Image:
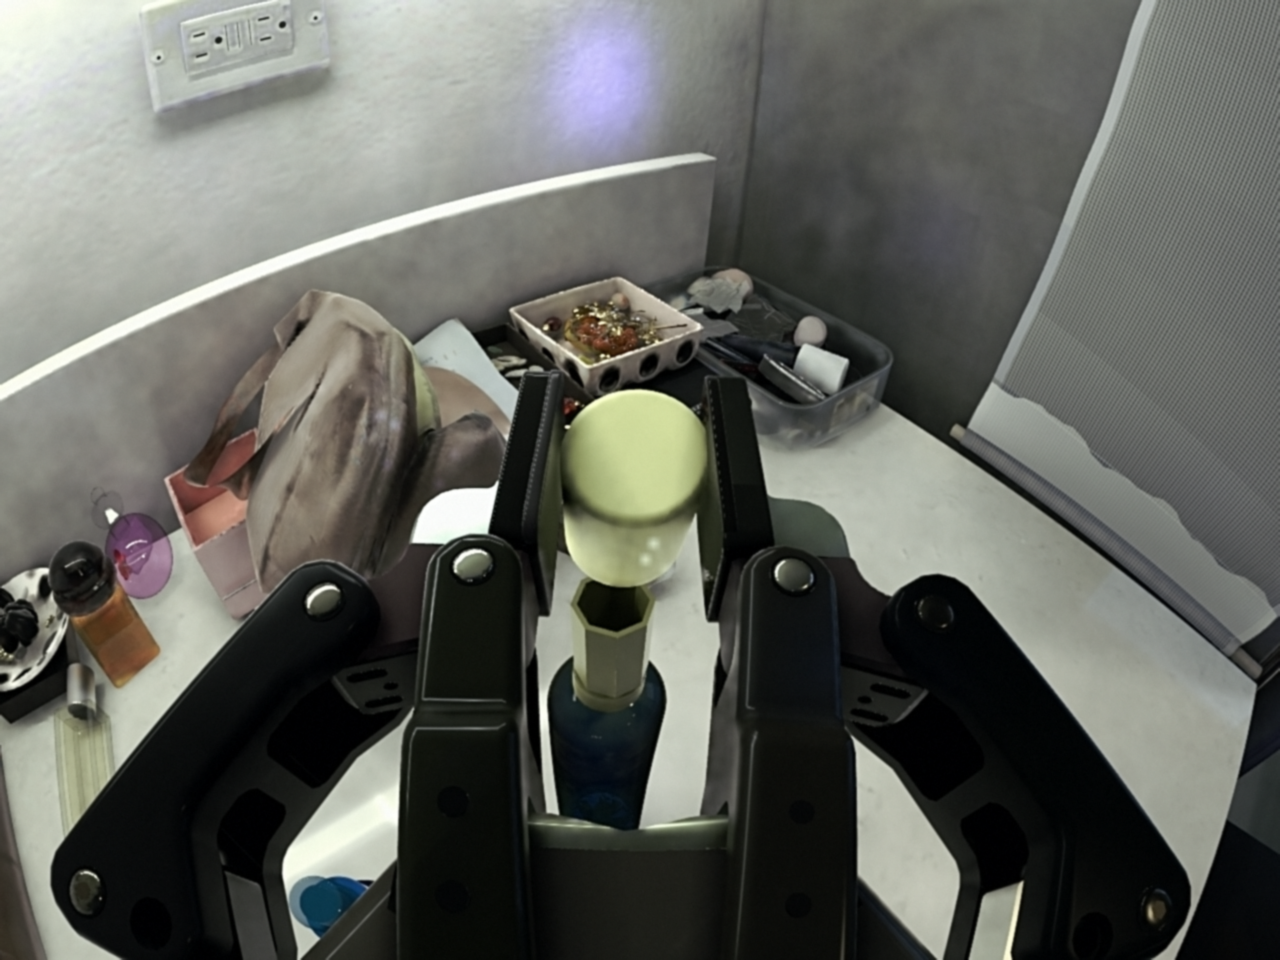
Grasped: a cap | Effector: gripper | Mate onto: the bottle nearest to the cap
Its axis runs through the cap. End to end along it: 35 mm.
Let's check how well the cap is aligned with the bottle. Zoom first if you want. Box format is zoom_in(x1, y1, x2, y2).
zoom_in(420, 310, 830, 720)
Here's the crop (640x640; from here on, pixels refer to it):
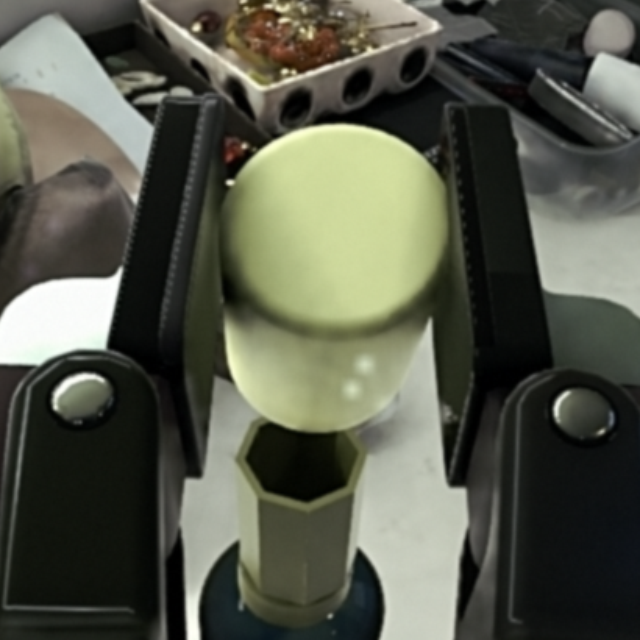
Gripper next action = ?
Tilt the cap's upper end 22° away from the camera, pivoting on its lower end. Shift the cap 0.0019 m left and 0.0022 m away from the camera. Then push it straight on.
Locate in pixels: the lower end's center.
(320, 345)
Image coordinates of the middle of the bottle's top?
(302, 456)
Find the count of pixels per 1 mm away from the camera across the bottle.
5.2
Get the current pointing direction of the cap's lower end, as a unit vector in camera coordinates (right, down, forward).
[-0.05, 0.42, 0.90]
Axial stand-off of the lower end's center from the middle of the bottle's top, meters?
0.0283 m
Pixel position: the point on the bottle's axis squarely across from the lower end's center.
(306, 332)
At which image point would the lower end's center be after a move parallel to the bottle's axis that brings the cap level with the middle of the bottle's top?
(314, 468)
